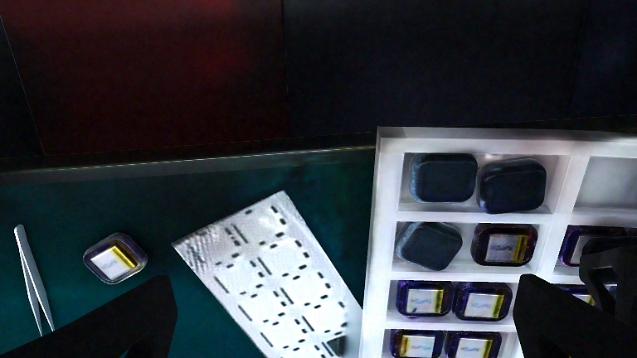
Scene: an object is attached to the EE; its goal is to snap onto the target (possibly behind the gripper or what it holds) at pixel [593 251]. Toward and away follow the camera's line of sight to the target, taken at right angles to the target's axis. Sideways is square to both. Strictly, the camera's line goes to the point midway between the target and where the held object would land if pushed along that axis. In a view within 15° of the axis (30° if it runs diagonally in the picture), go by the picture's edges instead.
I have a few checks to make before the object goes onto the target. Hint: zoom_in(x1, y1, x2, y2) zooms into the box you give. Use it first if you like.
zoom_in(517, 180, 637, 300)
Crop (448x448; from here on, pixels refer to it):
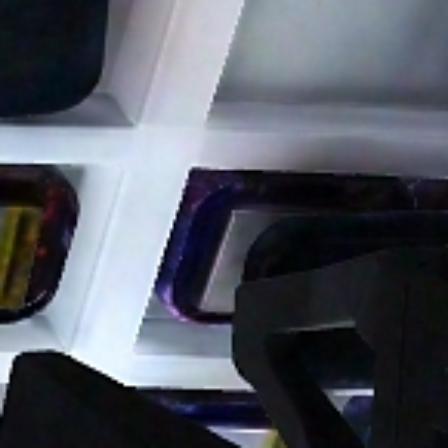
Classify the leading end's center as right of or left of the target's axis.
right
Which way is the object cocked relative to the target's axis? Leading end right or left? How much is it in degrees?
8 degrees left
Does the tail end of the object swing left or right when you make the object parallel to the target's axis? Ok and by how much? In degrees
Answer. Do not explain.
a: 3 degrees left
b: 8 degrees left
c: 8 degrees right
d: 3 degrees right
b
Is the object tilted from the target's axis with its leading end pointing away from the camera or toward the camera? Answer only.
away
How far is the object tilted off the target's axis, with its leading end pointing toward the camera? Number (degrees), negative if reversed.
-6
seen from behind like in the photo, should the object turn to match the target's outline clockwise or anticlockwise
clockwise
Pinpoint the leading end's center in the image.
[354, 301]
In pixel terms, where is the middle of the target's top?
[287, 265]
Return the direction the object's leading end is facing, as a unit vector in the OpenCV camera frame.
[0.00, -0.28, 0.96]
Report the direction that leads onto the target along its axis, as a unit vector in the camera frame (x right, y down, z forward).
[0.03, -0.45, 0.89]
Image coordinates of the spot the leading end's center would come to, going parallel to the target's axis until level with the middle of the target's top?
[311, 254]
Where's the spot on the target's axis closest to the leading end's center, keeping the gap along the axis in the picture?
[329, 312]
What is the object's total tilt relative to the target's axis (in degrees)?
11
